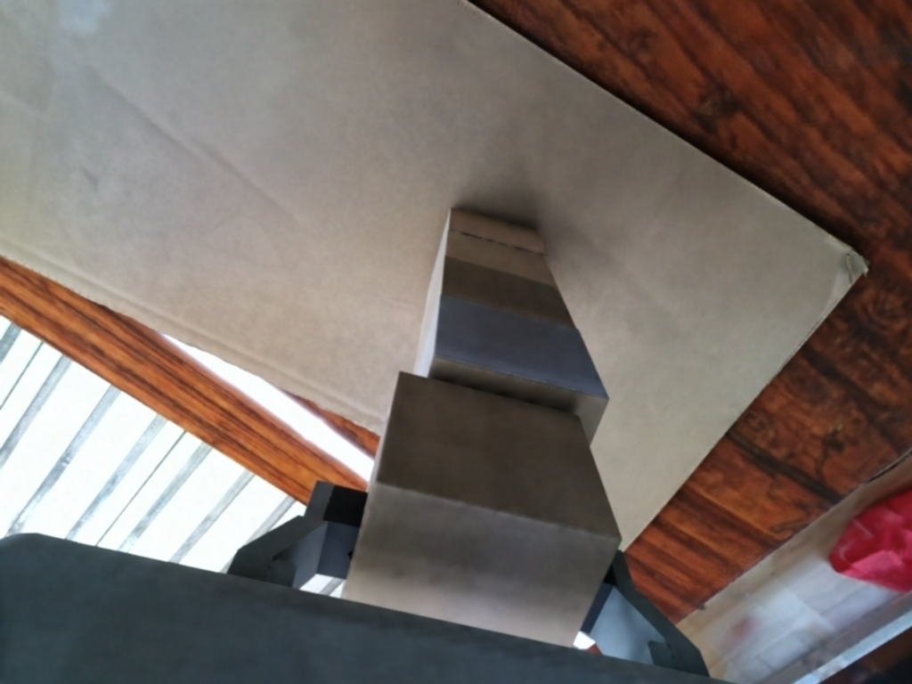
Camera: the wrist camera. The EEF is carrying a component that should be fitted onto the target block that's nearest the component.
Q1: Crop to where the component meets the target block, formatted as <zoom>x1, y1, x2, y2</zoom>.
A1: <zoom>290, 184, 790, 684</zoom>
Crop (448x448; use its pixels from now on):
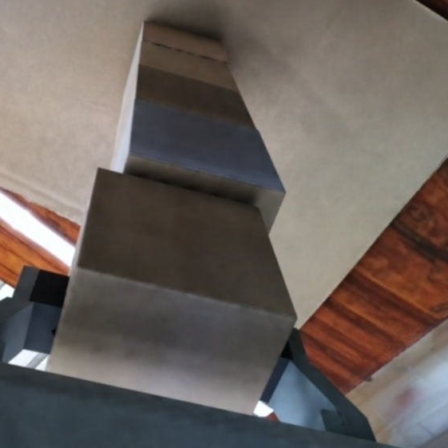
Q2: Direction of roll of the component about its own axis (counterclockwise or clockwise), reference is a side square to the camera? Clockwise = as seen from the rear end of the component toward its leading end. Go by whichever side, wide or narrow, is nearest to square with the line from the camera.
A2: clockwise
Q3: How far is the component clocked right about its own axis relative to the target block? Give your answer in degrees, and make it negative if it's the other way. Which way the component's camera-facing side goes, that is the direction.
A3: 1
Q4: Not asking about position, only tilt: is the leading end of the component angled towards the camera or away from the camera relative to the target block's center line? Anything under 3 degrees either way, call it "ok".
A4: ok
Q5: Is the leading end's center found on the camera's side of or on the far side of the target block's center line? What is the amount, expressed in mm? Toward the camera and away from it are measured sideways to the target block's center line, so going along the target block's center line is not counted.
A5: 3.2 mm to the far side
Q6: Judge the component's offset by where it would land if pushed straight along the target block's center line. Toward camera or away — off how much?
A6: 3.2 mm away from the camera.
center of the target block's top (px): x=183, y=243
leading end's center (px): x=155, y=257
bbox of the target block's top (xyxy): [88, 152, 287, 323]
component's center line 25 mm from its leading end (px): x=156, y=300
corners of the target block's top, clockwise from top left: x=126, y=152, x=287, y=192, x=233, y=323, x=88, y=291
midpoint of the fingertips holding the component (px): x=156, y=310
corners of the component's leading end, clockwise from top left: x=97, y=165, x=259, y=206, x=206, y=337, x=59, y=304
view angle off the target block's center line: 33 degrees
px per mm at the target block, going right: 2.7
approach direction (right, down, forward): [0.01, -0.39, 0.92]
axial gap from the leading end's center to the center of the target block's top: 3.3 mm
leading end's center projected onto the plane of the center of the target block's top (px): x=155, y=252
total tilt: 1 degree
